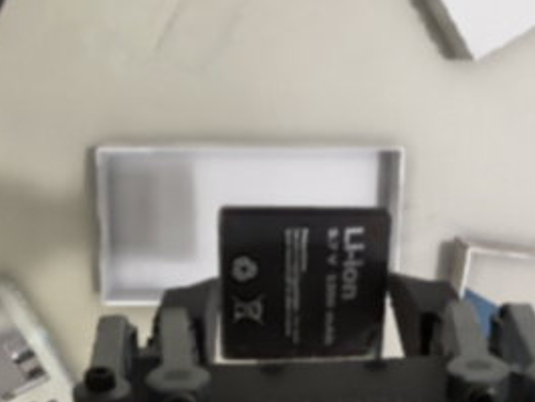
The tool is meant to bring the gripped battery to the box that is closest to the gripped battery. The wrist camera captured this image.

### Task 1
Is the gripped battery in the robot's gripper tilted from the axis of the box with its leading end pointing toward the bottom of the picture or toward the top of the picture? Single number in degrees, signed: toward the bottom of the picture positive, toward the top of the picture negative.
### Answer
-6

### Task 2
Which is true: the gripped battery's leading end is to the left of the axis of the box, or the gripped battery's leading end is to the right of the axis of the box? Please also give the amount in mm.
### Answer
13.6 mm right

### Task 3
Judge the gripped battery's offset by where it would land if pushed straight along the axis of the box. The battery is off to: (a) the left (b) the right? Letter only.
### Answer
b

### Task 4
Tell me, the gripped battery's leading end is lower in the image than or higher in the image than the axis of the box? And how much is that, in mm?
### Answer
15.9 mm higher

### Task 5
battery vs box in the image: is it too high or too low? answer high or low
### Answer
high
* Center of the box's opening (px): [250, 227]
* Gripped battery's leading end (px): [302, 282]
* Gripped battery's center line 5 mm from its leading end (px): [303, 288]
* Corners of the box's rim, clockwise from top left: [97, 150], [401, 149], [395, 299], [104, 302]
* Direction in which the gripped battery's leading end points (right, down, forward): [-0.01, -0.30, 0.95]
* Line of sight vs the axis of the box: 13 degrees

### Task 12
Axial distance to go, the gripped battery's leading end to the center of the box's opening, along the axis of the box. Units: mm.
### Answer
Hard to tell from nearly end-on: probably 136 to 176 mm. A side view would help.
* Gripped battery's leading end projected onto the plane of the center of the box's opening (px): [276, 197]
